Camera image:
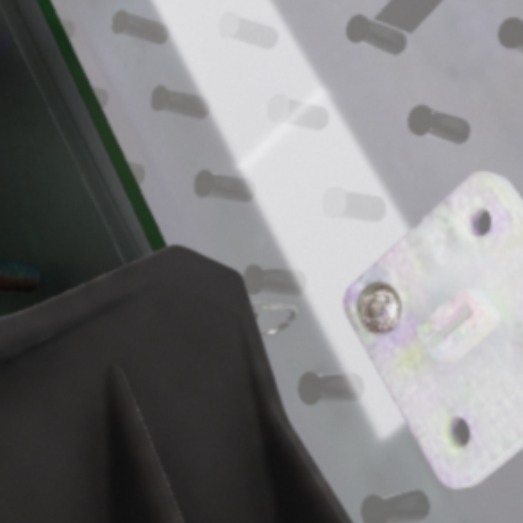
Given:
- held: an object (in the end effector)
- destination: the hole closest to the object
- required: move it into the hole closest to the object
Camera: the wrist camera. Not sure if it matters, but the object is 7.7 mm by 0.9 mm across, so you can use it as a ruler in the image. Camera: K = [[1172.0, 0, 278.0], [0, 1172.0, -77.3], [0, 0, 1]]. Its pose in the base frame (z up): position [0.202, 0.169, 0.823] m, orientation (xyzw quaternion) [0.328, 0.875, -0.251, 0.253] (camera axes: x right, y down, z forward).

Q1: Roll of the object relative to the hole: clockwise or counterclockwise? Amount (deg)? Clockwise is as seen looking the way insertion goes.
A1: 0°
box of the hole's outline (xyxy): [425, 301, 473, 348]
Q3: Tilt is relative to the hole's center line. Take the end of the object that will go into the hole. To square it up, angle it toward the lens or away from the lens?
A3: Away from the lens
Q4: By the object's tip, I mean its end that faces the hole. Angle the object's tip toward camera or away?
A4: away
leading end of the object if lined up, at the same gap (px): (322, 320)
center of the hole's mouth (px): (449, 324)
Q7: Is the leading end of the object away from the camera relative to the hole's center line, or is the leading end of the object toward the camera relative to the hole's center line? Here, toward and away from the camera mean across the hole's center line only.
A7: away
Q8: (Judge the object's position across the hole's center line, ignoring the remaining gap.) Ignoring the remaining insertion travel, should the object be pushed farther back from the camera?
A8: No.
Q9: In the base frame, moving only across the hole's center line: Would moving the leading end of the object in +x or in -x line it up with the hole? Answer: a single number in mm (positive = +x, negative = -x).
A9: -4.7
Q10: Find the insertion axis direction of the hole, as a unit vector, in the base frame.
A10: [0.00, 0.00, -1.00]
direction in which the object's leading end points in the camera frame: [0.68, 0.26, 0.68]
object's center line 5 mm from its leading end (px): (268, 320)
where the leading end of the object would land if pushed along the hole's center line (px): (420, 325)
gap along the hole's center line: 37.3 mm
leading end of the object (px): (291, 321)
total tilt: 6°
